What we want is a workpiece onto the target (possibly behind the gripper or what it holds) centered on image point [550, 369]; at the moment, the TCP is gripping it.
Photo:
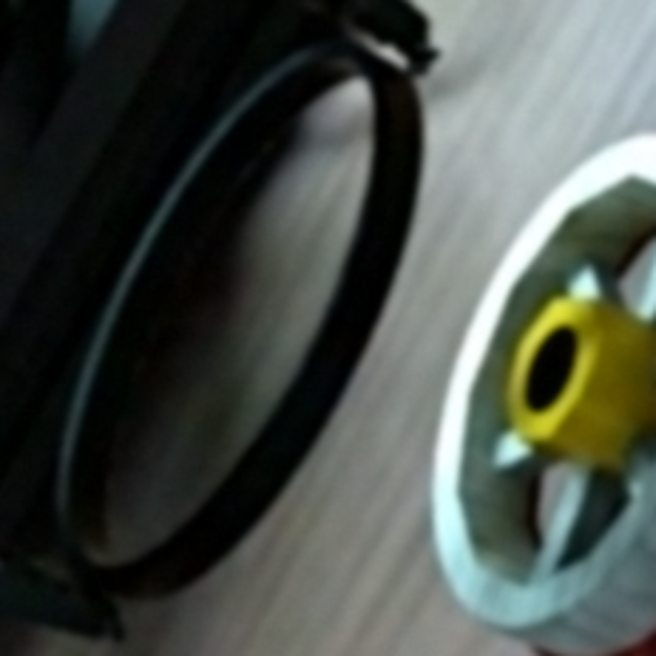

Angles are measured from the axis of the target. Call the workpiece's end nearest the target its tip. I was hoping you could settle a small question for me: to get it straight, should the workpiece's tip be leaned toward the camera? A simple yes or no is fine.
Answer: No

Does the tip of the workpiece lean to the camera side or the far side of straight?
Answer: It leans to the camera side, by 5.0°.

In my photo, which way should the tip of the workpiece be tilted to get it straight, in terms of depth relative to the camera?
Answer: Away from the camera

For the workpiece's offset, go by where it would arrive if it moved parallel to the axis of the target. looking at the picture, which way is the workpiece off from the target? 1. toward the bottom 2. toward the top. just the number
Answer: 1

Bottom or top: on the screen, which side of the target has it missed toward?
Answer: bottom

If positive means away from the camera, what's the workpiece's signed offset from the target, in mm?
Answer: -2 mm

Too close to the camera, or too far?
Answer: Too close.

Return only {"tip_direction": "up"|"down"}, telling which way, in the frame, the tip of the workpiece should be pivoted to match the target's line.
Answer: {"tip_direction": "up"}
